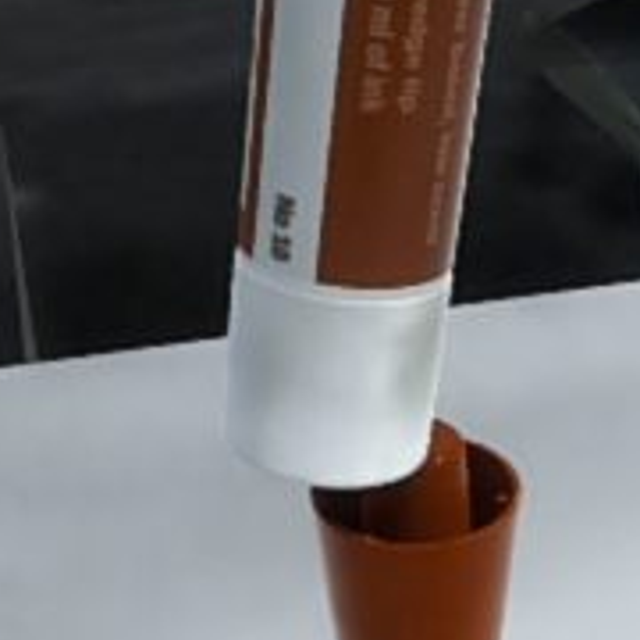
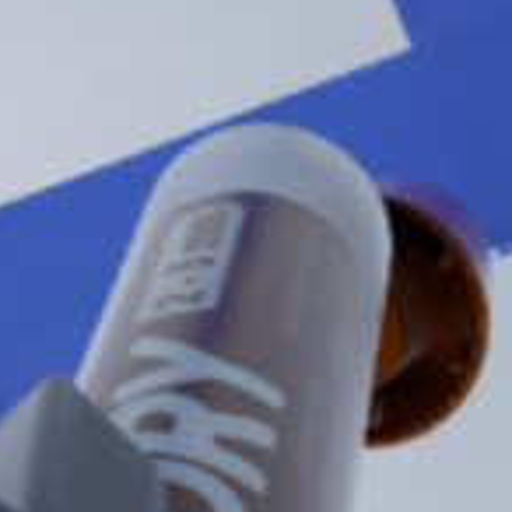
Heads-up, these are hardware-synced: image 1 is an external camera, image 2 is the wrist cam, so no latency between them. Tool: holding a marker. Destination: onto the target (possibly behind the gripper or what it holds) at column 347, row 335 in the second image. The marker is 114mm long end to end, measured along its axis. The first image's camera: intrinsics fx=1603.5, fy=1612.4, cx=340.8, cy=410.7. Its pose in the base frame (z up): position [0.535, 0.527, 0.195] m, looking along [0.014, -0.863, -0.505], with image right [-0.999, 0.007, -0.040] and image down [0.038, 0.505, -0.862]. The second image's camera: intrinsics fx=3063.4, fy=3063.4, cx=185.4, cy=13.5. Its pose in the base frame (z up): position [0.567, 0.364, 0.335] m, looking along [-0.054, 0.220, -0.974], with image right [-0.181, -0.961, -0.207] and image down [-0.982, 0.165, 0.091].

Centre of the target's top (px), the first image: [414, 437]
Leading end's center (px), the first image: [324, 439]
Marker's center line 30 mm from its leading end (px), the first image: [362, 94]
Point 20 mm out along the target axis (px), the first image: [410, 228]
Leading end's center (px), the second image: [266, 242]
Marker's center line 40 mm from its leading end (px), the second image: [212, 442]
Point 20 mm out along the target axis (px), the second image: [299, 394]
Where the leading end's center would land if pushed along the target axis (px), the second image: [272, 236]
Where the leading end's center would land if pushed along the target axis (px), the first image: [325, 464]
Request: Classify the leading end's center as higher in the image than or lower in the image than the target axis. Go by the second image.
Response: Higher
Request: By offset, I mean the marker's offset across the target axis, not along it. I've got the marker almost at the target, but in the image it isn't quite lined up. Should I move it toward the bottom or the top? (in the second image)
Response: bottom
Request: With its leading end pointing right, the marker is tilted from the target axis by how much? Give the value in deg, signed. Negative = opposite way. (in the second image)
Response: -6
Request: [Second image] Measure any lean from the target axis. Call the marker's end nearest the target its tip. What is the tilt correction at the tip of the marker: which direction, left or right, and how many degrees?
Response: Right, 6°
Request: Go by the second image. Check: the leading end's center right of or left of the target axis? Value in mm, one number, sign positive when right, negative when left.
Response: -5
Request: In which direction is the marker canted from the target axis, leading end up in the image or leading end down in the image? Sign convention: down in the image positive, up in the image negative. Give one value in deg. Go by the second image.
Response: -7
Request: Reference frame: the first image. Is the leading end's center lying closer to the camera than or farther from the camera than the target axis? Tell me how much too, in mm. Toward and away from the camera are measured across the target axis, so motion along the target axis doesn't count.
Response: Closer, 4 mm
